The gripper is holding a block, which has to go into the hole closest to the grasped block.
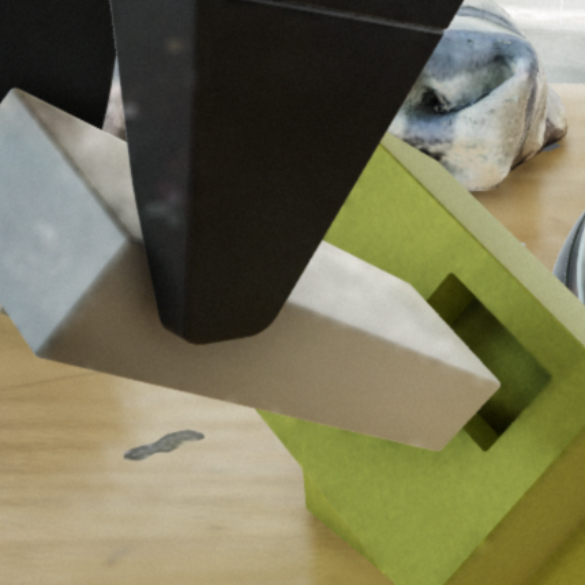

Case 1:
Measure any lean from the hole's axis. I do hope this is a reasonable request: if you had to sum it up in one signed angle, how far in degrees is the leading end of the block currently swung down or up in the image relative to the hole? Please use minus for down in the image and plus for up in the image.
-4°
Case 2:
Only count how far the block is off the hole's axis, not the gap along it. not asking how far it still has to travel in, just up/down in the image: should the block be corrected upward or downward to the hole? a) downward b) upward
b
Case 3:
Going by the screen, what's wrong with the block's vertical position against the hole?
It's low
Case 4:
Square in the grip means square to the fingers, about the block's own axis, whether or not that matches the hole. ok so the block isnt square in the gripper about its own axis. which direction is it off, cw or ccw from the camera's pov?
cw
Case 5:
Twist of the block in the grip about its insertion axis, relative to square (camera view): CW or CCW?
CW
